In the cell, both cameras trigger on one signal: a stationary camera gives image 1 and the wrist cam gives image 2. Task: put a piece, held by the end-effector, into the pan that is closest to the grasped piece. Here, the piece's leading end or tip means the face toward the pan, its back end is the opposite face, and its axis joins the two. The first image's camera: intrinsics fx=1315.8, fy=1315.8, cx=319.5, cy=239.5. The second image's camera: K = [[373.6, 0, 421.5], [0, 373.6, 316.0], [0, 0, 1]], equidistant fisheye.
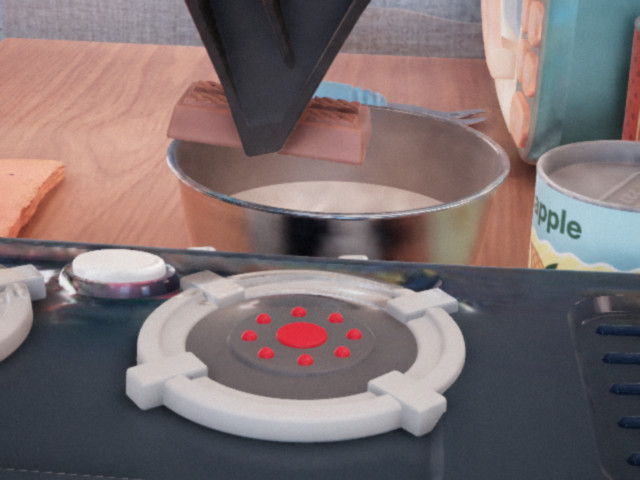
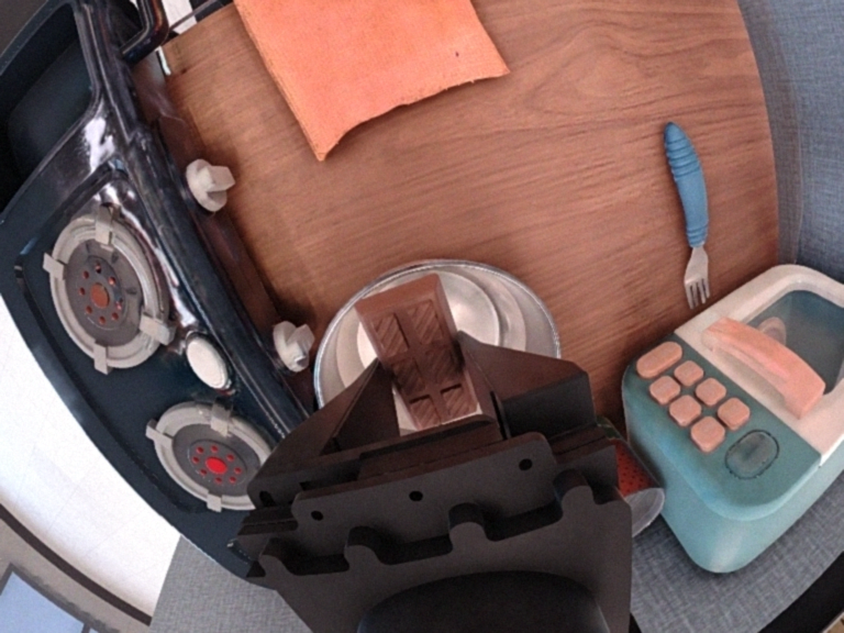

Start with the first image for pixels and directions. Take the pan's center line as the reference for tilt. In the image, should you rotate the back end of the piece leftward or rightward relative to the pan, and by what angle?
Leftward, 5°
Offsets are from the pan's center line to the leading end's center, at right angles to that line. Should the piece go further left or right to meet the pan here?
right
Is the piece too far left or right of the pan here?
left
